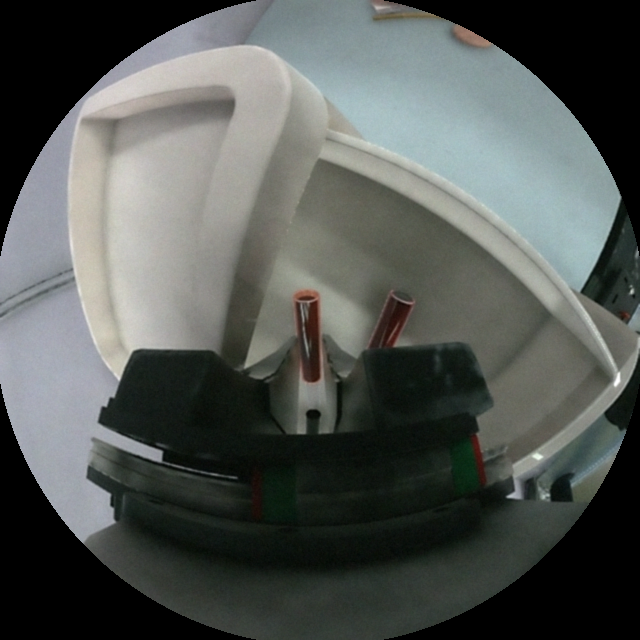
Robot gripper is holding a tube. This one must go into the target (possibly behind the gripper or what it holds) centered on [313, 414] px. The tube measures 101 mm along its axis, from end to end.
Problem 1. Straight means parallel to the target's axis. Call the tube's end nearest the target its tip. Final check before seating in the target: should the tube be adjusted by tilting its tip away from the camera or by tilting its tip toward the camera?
It should be adjusted by tilting its tip 8° toward the camera.
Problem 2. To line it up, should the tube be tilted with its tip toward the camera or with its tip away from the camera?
Tilt it 8° with its tip toward the camera.
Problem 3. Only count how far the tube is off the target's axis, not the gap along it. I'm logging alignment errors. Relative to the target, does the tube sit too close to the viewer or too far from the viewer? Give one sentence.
It sits too close to the viewer.
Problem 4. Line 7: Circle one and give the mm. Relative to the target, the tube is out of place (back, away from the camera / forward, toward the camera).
Forward, toward the camera, 2.4 mm
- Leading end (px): (314, 404)
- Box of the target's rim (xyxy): [306, 409, 319, 419]
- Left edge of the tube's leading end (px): (307, 404)
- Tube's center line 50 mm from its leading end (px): (310, 362)
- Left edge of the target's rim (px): (306, 413)
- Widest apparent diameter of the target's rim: 13 px
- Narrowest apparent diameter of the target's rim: 10 px
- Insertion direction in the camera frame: [-0.05, 0.90, 0.44]
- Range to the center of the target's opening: 20.3 cm
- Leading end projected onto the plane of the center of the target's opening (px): (313, 416)
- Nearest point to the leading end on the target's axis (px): (313, 402)
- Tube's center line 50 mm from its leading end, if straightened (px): (316, 356)
